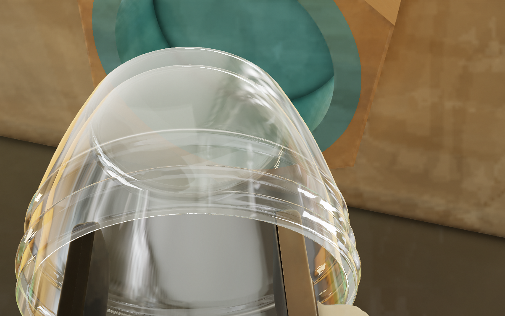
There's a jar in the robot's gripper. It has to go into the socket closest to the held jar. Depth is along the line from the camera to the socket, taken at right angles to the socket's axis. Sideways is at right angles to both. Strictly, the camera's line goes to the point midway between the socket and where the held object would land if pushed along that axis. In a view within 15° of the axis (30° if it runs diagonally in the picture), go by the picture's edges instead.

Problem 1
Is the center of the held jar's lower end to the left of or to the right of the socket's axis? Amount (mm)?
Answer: Right, 1.2 mm
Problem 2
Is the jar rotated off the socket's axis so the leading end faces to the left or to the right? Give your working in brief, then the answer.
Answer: Leading end at (191, 126)
50 mm back along its center line: (190, 258)
If it were straight, that would be at (123, 247)
The difference has a component of 63.4 px to the right
At about 3.76 px/mm, that's 63.4 / 3.76 = 16.9 mm
Its rear end leans asin(16.9 / 50) = 20° that way, so its leading end points to the left
Final answer: Left
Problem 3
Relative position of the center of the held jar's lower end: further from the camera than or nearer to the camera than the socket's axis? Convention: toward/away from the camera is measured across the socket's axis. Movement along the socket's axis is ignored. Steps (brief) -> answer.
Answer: Leading end at (191, 126), socket at (220, 68)
Gap along the axis ≈ 29.3 mm
Pushed straight in, it lands at (221, 73)
Its miss has a component of 3.1 px further from the camera
Scale that way ≈ 2.1 px/mm
Offset = 3.1 / 2.1 = 1.5 mm
Final answer: Further
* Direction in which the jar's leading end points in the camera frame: [-0.06, -0.75, 0.66]
